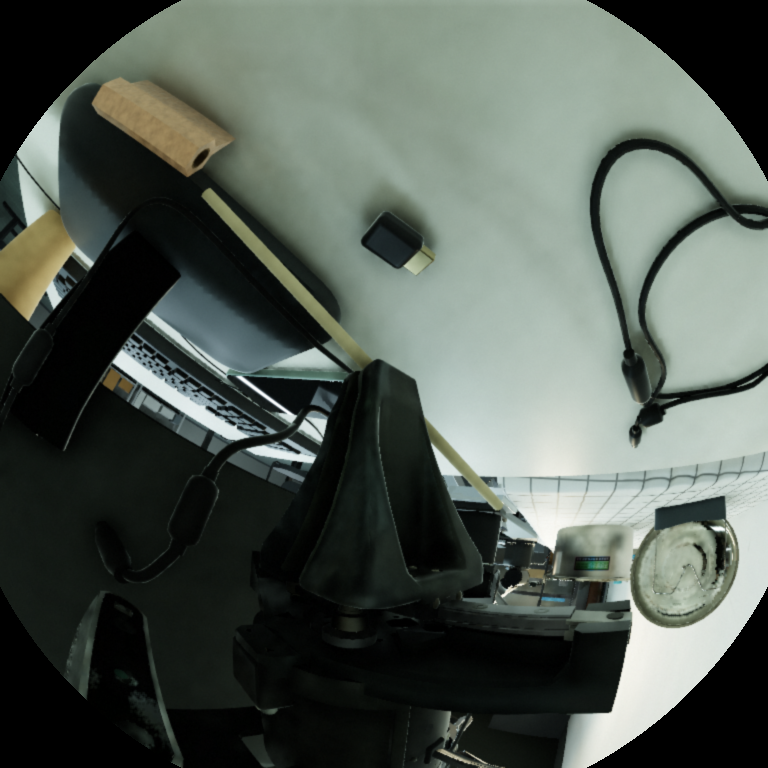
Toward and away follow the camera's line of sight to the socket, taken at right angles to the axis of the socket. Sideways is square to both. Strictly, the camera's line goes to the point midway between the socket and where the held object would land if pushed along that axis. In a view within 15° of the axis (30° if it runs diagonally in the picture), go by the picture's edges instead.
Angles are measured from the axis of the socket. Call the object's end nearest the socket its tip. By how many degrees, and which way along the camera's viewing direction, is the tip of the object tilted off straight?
13° away from the camera

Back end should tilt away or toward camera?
away

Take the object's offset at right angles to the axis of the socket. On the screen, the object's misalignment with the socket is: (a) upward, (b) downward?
(b) downward

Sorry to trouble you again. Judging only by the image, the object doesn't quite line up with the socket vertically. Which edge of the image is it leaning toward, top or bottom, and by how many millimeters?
Bottom, 8.4 mm

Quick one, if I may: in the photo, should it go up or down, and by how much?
Up, 8.4 mm

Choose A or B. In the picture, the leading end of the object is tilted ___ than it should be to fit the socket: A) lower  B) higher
B

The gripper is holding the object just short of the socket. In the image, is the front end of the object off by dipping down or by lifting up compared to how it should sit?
up
